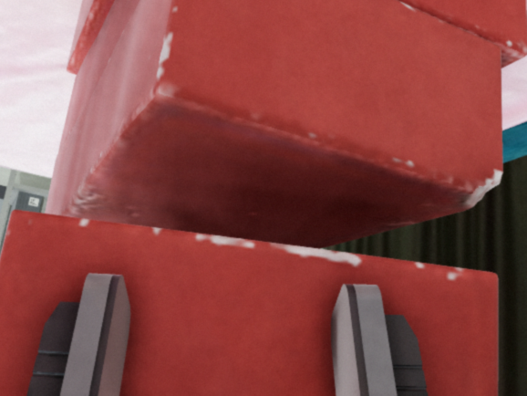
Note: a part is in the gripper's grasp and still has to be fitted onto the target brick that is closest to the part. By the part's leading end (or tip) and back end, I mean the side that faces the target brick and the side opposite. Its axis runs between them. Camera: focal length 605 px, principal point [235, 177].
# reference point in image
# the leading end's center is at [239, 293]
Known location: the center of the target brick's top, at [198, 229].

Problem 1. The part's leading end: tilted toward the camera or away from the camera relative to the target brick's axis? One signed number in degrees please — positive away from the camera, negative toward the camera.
-1
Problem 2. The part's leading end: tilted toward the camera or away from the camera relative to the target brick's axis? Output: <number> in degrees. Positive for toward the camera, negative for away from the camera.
1
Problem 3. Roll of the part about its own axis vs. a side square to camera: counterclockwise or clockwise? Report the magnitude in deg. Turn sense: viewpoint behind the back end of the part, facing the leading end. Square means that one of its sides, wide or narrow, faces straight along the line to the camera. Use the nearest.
clockwise, 1 degree
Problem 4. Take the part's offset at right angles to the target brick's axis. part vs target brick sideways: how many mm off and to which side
21.0 mm, right
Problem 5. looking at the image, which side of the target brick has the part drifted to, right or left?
right
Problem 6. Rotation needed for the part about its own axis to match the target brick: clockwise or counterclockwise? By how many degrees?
clockwise, 22 degrees
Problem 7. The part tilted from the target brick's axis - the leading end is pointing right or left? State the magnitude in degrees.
0 degrees
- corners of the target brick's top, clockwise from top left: [151, 93], [516, 199], [215, 277], [37, 244]
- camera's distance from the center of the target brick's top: 26.6 cm
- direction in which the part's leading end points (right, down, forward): [0.13, -0.95, 0.29]
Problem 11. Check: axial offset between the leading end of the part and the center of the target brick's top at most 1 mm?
no
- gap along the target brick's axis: 0.0253 m
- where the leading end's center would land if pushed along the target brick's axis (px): [246, 235]
